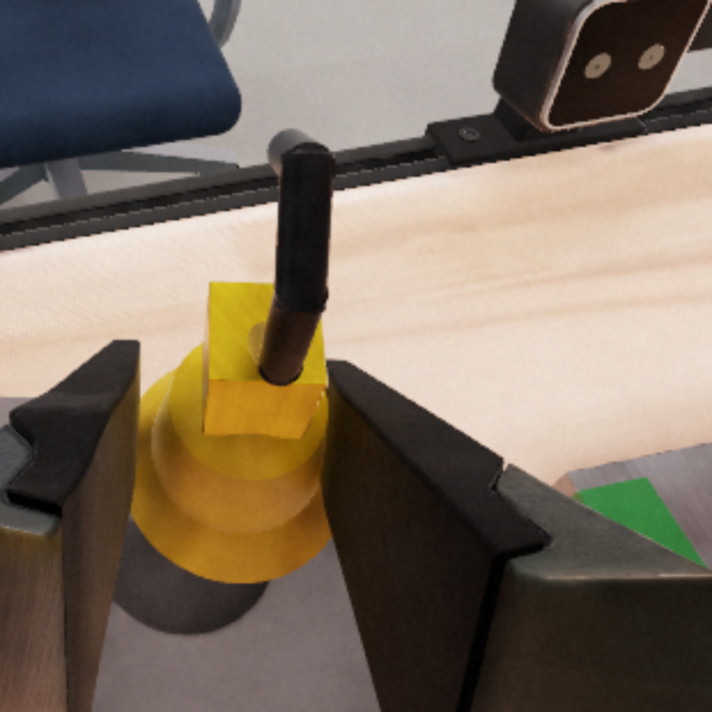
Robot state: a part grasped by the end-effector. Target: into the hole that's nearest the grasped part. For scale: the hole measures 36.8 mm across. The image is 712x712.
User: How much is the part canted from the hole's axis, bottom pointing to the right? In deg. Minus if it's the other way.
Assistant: -1

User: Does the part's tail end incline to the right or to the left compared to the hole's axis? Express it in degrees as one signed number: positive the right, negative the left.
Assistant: 1

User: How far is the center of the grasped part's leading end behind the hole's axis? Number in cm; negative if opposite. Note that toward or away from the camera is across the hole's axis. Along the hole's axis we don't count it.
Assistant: 0.0

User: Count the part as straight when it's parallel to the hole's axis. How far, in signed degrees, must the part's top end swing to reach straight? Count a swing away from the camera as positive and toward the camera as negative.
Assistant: +6°

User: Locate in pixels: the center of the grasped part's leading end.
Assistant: [233, 460]

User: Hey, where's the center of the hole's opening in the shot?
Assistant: [184, 533]

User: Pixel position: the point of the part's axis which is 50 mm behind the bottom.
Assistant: [274, 295]

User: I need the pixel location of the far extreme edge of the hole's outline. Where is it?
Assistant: [193, 446]

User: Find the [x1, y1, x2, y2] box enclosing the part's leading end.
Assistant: [119, 356, 349, 583]

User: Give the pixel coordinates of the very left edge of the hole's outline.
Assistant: [93, 520]

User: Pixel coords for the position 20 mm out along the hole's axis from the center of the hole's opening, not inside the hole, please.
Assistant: [185, 494]

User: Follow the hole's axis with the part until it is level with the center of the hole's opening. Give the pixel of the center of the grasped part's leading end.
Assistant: [221, 540]
